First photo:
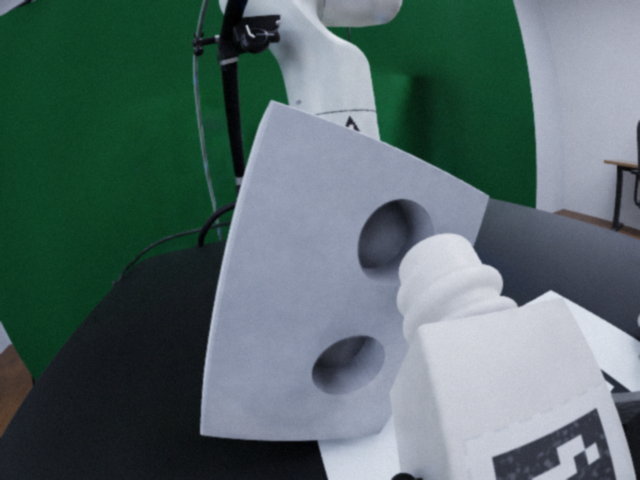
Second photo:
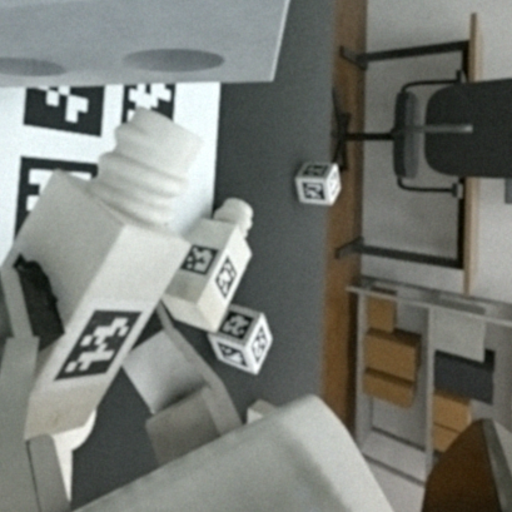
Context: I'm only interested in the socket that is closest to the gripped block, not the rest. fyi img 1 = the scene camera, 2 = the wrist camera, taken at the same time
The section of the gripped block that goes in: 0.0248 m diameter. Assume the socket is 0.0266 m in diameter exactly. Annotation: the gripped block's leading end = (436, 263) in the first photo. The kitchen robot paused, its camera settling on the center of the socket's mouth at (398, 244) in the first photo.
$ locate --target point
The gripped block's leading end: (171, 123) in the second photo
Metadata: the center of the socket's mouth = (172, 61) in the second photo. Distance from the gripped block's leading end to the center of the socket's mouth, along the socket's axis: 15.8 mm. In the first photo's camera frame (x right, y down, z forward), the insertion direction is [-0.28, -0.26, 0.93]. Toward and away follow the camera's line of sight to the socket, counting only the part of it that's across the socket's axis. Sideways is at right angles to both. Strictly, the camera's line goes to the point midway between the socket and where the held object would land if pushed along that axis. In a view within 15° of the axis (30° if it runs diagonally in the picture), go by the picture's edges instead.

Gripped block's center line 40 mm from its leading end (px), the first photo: (492, 421)
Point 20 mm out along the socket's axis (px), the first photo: (442, 267)
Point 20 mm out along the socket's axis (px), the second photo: (170, 139)
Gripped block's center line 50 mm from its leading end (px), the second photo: (78, 285)
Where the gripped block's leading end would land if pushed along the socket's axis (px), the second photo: (173, 63)
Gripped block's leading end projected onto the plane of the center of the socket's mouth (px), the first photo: (403, 246)
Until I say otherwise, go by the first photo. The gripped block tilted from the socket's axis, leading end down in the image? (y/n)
No
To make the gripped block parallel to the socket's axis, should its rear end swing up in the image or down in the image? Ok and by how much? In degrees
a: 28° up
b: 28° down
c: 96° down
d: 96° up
a
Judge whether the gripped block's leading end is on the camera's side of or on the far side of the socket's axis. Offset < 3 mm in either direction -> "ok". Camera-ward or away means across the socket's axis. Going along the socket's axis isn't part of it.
ok
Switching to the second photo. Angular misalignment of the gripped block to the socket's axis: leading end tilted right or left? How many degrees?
Right, 28°
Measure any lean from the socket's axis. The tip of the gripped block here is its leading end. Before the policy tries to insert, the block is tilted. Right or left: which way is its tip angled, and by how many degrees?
Right, 28 degrees
